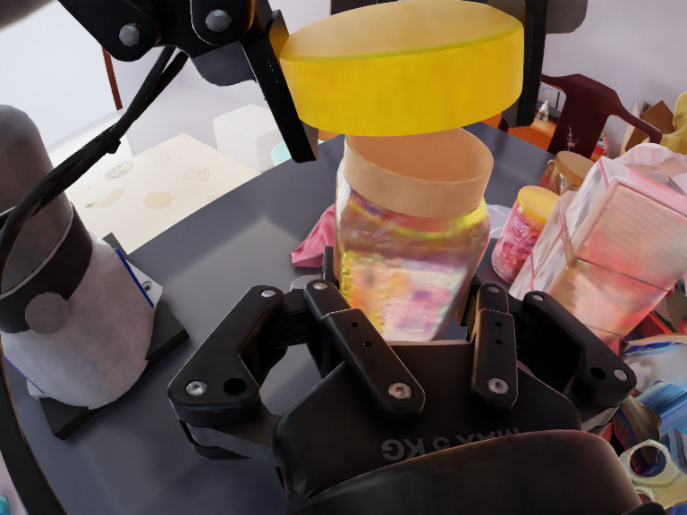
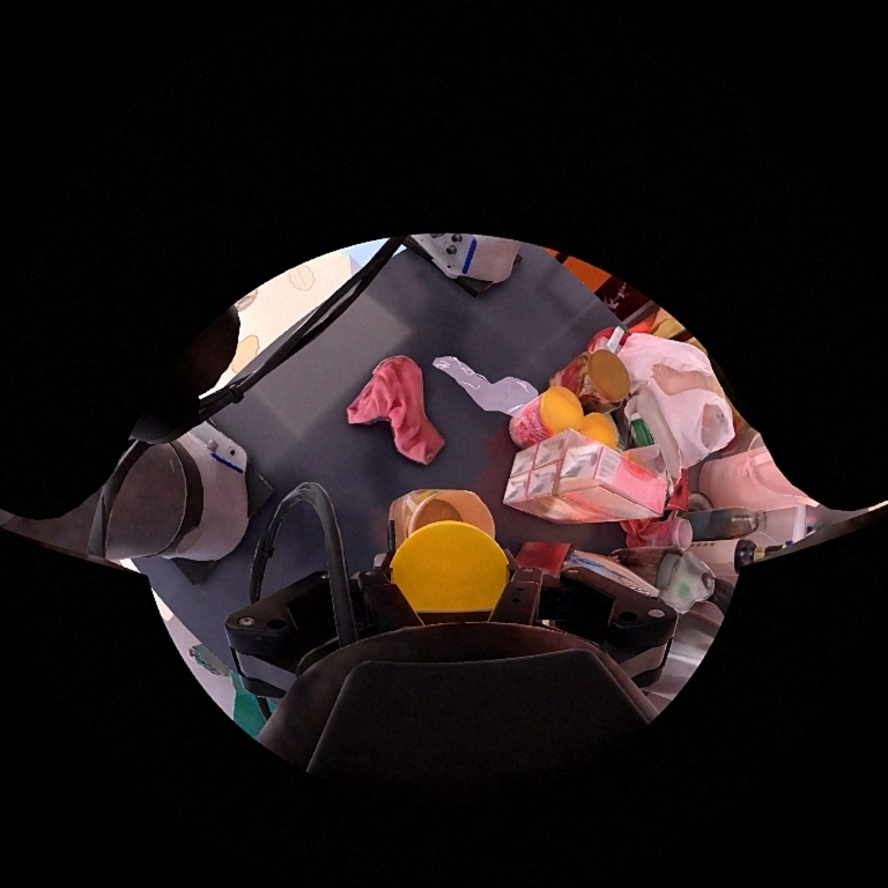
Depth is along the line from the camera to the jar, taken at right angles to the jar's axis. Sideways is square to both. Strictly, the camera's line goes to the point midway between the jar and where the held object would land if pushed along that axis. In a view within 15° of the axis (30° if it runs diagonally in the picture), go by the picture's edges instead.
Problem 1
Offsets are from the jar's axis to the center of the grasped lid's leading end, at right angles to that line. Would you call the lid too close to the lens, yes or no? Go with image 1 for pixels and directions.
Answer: Yes
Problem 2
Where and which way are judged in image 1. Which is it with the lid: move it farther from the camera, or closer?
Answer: Move it farther from the camera, 24 mm.
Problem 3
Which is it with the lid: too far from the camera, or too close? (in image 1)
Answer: Too close to the camera, 24 mm.
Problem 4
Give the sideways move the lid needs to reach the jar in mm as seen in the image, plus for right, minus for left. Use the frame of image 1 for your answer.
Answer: +8 mm
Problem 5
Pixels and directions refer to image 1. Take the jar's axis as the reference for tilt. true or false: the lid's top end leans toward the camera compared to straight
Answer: true
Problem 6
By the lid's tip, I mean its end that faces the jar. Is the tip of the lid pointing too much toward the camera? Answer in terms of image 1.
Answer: No
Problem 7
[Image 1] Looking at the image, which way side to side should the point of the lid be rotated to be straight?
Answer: Left
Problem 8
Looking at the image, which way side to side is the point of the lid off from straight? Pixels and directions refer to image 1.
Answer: Right
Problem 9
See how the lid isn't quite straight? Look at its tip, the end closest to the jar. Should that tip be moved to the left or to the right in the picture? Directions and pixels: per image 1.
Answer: Left
